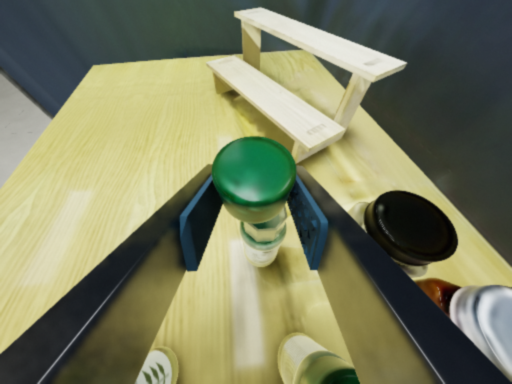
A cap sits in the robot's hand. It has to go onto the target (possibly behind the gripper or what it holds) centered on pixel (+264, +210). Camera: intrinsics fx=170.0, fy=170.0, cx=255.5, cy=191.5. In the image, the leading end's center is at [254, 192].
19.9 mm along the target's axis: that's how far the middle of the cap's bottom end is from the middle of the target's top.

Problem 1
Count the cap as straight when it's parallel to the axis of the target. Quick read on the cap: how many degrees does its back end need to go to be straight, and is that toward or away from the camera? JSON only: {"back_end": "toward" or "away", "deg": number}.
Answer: {"back_end": "away", "deg": 5}
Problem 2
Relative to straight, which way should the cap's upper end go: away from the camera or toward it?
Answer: Its upper end should go away from the camera.
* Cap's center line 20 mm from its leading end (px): [254, 169]
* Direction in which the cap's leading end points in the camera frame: [0.00, 0.47, 0.88]
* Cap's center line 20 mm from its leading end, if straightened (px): [254, 166]
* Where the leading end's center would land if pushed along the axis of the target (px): [254, 209]
